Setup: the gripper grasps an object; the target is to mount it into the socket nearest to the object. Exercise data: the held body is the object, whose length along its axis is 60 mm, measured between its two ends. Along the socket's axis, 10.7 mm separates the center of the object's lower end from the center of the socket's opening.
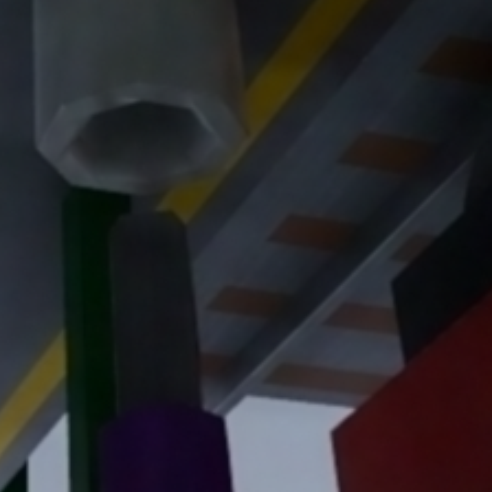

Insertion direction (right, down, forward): [-0.04, -0.76, 0.65]
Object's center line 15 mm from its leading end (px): (158, 351)
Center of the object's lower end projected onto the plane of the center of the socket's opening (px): (143, 139)
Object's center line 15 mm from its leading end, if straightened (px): (158, 360)
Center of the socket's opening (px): (142, 143)
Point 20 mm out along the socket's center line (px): (153, 310)
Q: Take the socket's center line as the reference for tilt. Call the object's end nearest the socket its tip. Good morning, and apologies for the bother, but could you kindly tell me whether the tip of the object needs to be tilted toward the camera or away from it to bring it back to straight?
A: Toward
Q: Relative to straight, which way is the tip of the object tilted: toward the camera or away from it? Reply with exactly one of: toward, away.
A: away
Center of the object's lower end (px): (149, 226)
